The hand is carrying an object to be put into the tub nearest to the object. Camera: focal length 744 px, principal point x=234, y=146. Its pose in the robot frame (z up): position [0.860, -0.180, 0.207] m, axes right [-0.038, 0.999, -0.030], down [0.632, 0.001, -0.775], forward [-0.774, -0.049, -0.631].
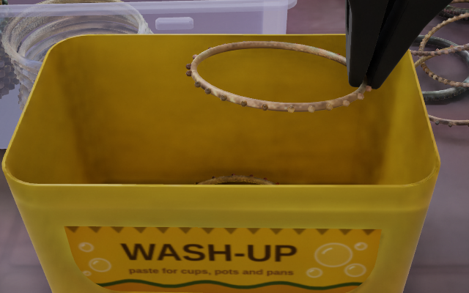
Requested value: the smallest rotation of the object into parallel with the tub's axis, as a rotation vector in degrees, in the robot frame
[5, 13, 0]
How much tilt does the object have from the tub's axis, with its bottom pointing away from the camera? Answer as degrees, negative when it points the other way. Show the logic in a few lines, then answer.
Bottom at x=278, y=76
10 mm back along its center line: x=281, y=46
If it were straight, that would be at x=278, y=49
The difference has a component of 3.8 px further from the camera
At about 1.74 px/mm, that's 3.8 / 1.74 = 2.2 mm
Its top leans asin(2.2 / 10) = 13° that way, so its bottom points nearer to the camera
So: -13
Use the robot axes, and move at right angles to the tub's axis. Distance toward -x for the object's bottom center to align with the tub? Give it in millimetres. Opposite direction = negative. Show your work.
Move to the right ≈ -17.8 mm, along [-0.03, 1.00, 0.00]
Move further from the camera ≈ -1.5 mm, along [-1.00, -0.03, 0.00]
x: -17.8 × -0.03 + -1.5 × -1.0 = 2.0 mm
So: -2.0
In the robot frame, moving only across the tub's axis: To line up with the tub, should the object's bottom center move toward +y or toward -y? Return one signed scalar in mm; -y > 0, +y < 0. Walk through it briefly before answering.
Move to the right ≈ -17.8 mm, along [-0.03, 1.00, 0.00]
Move further from the camera ≈ -1.5 mm, along [-1.00, -0.03, 0.00]
y: -17.8 × 1.0 + -1.5 × -0.03 = -17.8 mm
So: 17.8
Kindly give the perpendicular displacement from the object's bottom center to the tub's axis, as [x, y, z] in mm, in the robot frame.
[2.1, -17.7, 0.0]
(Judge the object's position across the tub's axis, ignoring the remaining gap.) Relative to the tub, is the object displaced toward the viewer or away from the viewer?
Away from the viewer
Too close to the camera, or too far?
Too far.
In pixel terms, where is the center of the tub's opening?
x=222, y=101
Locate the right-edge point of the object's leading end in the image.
x=370, y=82
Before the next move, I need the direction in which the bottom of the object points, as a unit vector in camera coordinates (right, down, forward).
[-0.06, 0.89, 0.45]
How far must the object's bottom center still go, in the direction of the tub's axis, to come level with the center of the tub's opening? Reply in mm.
7.9 mm
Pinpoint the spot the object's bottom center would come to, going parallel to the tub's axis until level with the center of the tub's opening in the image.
x=278, y=97
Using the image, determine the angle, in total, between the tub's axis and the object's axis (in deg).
14°
